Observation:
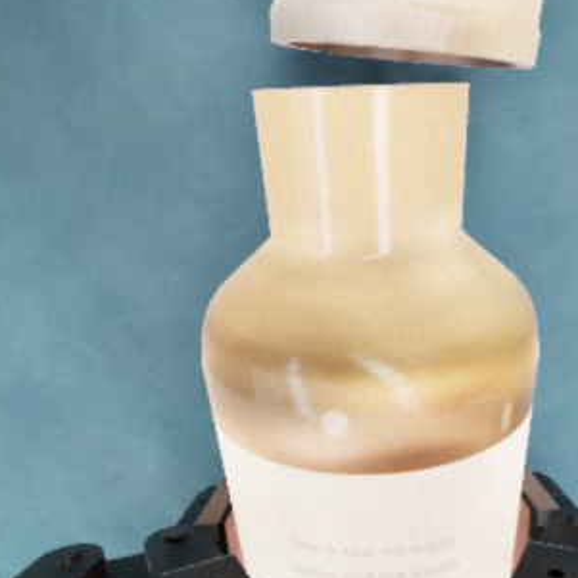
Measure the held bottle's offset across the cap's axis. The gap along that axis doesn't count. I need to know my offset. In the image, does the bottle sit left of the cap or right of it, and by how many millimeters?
Left of it, 6.3 mm
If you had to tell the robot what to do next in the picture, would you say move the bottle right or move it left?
I'd say move it right.
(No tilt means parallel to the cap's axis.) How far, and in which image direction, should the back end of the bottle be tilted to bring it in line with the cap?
6° to the left
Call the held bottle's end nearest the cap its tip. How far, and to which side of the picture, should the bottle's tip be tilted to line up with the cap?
6° to the right
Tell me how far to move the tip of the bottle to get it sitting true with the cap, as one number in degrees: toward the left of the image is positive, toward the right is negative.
-6°
